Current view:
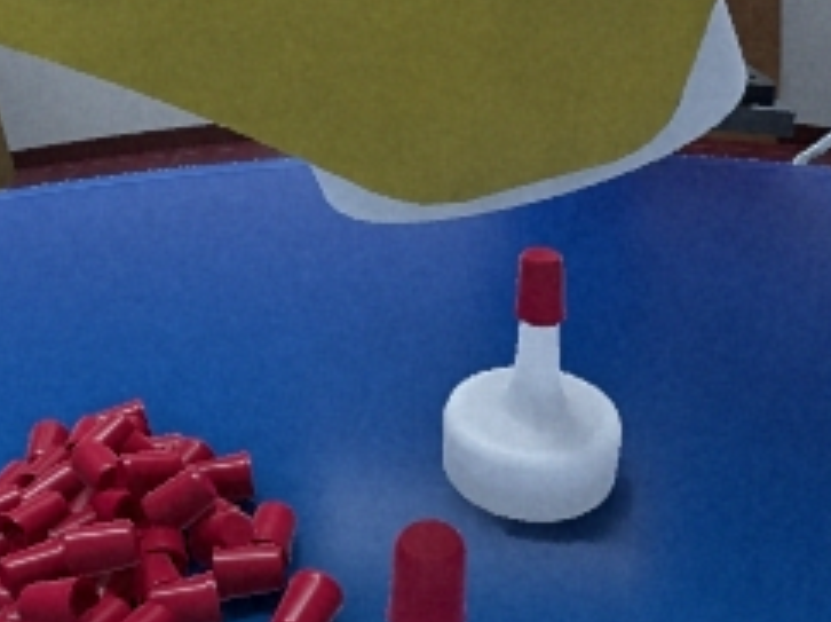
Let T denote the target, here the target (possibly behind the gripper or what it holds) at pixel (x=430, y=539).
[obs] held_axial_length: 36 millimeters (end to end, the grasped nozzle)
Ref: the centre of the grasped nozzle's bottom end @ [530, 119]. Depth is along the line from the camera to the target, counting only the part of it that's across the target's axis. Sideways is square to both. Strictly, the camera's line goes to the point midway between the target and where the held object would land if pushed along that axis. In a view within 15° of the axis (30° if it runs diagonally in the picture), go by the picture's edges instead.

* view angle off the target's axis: 48.4°

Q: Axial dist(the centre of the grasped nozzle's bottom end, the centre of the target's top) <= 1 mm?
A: no
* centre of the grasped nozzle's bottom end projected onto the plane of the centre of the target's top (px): [512, 544]

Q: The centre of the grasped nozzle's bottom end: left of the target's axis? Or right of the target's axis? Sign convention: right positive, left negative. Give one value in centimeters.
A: 0.8

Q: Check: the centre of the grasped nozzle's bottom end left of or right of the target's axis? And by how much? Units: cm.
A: right, 0.8 cm

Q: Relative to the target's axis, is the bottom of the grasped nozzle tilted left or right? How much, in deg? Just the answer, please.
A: right, 18.4°
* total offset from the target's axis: 0.8 cm
